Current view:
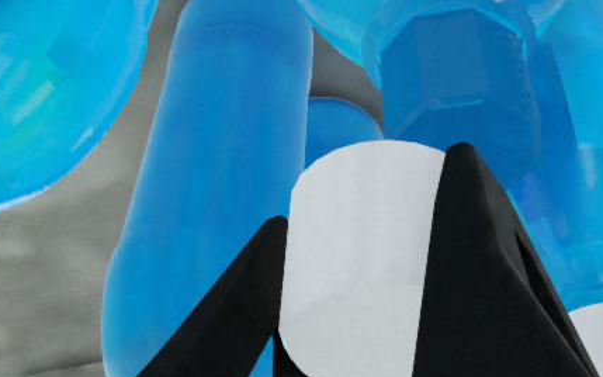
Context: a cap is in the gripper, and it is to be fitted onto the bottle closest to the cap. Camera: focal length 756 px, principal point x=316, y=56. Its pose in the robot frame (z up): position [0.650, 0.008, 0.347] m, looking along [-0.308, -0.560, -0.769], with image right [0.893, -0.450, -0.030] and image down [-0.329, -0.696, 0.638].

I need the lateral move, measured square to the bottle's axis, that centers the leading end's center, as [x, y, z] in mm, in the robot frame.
[14.8, 3.0, 0.0]
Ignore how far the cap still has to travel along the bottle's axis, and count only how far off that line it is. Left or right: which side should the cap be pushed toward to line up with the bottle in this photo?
right
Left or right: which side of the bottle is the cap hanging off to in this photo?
left
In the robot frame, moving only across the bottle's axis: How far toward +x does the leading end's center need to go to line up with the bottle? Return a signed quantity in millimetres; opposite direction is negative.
15
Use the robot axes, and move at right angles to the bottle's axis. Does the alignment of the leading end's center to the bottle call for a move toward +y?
Yes
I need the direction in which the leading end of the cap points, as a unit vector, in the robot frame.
[0.00, -0.03, -1.00]
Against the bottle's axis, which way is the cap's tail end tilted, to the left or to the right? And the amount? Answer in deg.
Left, 0.5 deg
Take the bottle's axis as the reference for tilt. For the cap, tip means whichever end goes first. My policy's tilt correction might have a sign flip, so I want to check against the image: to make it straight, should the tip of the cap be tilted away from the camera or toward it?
The tip should be tilted toward the camera.
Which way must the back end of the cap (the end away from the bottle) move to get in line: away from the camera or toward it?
Away from the camera
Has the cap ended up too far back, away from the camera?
Yes
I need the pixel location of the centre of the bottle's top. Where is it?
x=464, y=150
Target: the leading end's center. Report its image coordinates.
x=385, y=209
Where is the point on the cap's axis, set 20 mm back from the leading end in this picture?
x=389, y=320
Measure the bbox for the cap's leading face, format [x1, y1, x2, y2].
[290, 139, 482, 268]
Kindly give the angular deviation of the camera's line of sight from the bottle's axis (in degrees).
47.3 deg
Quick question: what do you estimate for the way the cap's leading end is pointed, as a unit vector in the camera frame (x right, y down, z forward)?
[0.04, -0.62, 0.79]
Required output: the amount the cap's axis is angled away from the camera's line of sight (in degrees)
49.4 deg
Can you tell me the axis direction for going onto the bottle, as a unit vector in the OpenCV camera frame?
[0.03, -0.64, 0.77]
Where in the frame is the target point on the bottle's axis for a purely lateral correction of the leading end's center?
x=467, y=171
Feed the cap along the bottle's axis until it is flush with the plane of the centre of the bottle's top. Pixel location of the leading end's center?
x=384, y=187
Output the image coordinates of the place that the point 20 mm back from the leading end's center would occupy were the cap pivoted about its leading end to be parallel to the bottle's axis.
x=391, y=322
